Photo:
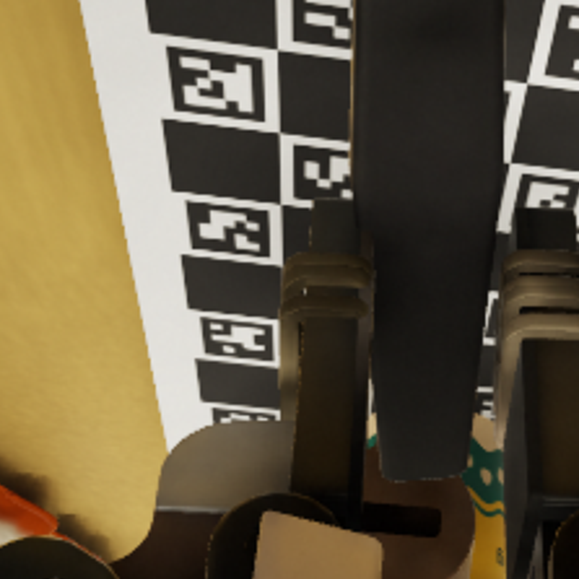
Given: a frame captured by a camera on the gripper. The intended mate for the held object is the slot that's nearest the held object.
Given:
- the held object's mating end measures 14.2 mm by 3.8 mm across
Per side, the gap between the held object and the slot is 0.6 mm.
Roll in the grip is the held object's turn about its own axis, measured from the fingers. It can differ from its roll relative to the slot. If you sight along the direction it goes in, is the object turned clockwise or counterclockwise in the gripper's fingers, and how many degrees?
Counterclockwise, 7 degrees
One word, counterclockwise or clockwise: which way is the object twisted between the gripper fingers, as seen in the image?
counterclockwise
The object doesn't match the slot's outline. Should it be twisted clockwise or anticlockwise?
clockwise
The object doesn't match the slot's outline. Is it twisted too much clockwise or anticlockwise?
anticlockwise
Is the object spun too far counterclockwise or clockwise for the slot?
Counterclockwise
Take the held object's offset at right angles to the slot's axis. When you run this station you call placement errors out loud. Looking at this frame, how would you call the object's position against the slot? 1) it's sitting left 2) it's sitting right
2
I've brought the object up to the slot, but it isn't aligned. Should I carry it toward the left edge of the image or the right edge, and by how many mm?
The left edge, 4.9 mm
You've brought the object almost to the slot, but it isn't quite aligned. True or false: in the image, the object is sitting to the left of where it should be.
False
